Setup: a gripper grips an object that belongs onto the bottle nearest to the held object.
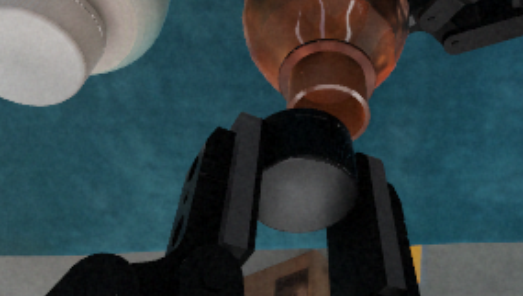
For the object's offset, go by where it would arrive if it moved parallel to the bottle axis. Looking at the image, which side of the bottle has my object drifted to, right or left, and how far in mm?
Left, 8 mm
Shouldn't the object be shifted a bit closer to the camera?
Yes
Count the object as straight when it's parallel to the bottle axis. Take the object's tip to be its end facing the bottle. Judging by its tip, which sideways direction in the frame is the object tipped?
Left
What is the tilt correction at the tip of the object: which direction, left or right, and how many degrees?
Right, 4°
